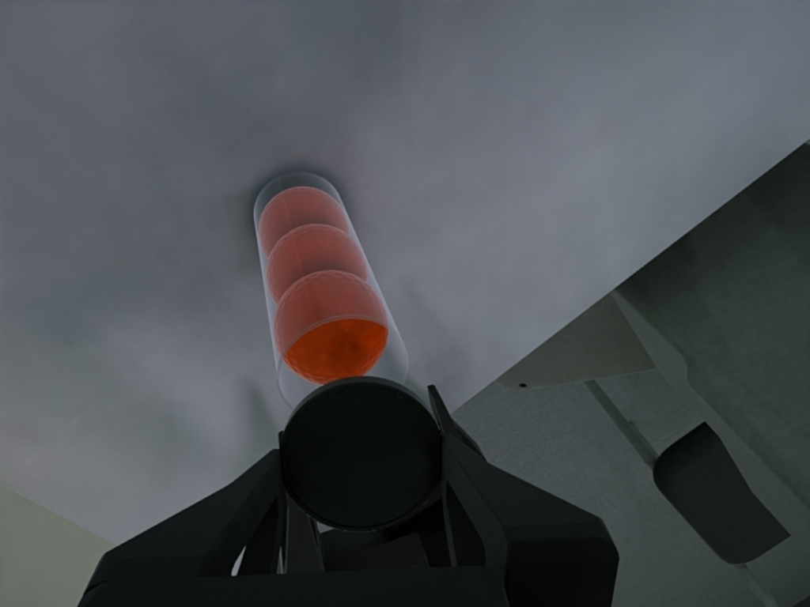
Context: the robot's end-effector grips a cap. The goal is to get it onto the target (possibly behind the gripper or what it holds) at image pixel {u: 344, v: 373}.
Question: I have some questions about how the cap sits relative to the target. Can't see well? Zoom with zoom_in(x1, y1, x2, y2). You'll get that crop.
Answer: zoom_in(200, 230, 540, 570)
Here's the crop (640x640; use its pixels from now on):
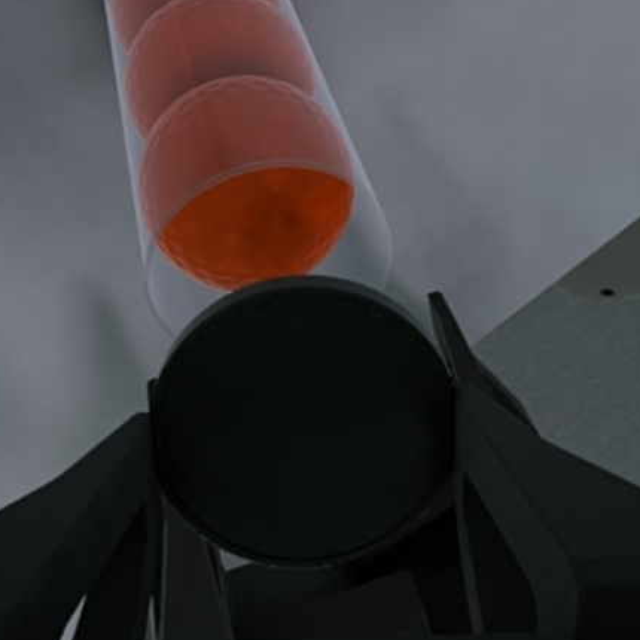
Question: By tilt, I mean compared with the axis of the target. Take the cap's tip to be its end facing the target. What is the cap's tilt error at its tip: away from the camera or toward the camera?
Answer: The tip is off by 19° away from the camera.
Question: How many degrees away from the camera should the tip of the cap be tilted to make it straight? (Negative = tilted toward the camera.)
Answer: -19°
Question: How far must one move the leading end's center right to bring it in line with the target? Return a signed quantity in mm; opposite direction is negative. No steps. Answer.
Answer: 1
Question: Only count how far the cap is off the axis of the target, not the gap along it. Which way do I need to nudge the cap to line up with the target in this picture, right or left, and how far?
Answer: Right, 1 mm
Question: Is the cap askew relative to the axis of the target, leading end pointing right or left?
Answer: right
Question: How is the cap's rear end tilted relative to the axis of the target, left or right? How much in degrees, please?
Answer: left, 7°
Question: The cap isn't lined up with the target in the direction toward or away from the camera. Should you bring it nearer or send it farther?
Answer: Farther
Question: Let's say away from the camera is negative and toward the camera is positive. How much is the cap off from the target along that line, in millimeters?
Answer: +3 mm
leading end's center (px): (304, 417)
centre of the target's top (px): (272, 269)
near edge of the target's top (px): (243, 168)
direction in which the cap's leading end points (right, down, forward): [-0.07, -0.26, 0.96]
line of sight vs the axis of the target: 39°
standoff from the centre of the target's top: 40 mm
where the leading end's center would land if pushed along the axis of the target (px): (261, 260)
